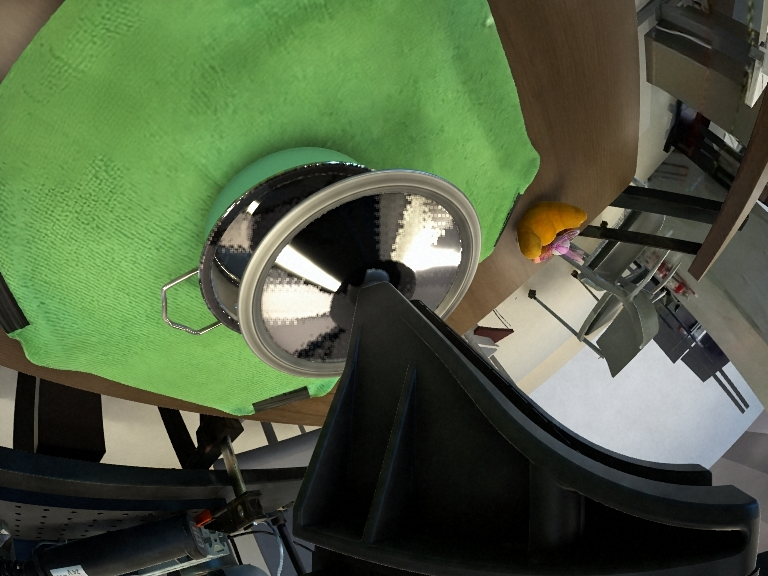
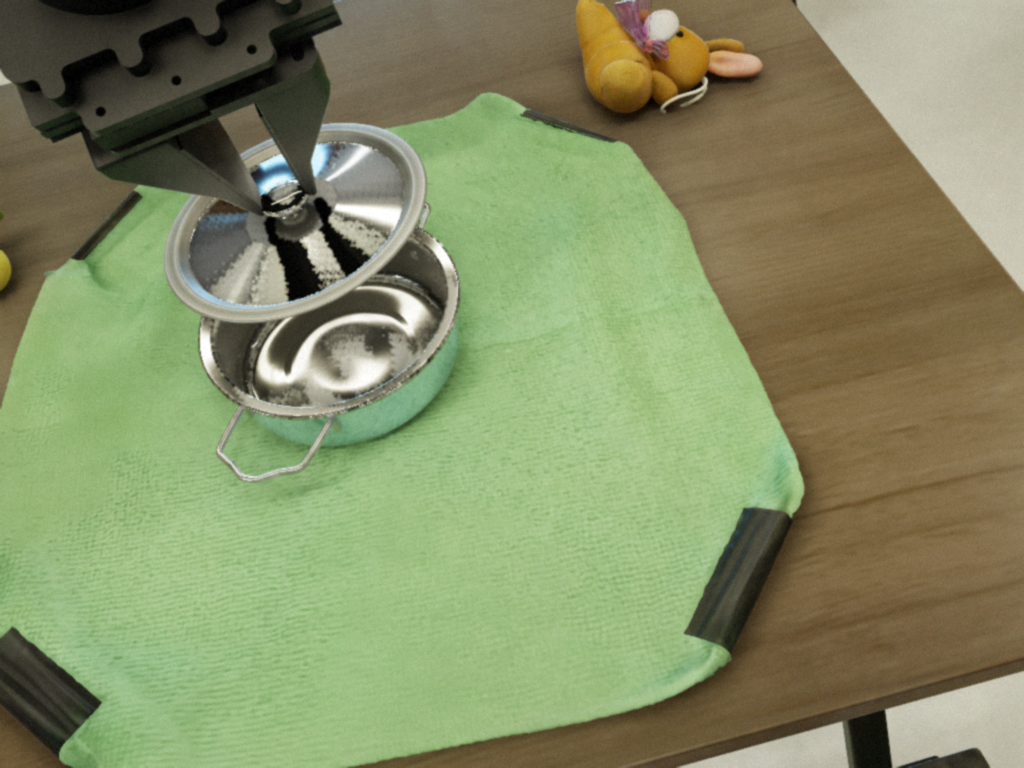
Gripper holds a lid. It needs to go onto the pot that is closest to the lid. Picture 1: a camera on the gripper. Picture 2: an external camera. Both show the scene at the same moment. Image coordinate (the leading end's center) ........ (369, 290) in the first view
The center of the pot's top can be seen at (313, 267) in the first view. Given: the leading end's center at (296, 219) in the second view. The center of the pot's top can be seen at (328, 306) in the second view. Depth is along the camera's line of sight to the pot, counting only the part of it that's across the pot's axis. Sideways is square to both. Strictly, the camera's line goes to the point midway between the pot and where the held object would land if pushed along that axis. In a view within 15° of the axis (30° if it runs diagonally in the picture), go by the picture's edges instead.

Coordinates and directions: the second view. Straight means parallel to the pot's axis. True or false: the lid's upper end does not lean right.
true
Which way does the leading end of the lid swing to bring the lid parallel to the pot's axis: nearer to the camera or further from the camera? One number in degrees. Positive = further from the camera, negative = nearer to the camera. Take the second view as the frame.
+2
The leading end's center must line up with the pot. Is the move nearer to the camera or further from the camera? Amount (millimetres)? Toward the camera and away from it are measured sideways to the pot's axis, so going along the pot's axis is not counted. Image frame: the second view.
nearer, 15.9 mm
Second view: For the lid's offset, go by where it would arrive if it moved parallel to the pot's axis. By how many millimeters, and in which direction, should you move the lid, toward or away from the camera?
15.9 mm toward the camera
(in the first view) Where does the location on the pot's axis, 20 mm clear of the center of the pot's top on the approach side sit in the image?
(330, 299)
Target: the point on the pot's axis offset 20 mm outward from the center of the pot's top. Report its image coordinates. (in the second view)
(311, 269)
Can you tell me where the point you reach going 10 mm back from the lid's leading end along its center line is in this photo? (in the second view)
(284, 198)
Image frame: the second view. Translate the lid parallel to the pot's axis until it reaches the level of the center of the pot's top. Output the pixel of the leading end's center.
(321, 277)
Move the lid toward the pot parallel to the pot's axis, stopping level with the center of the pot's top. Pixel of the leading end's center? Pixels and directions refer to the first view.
(339, 241)
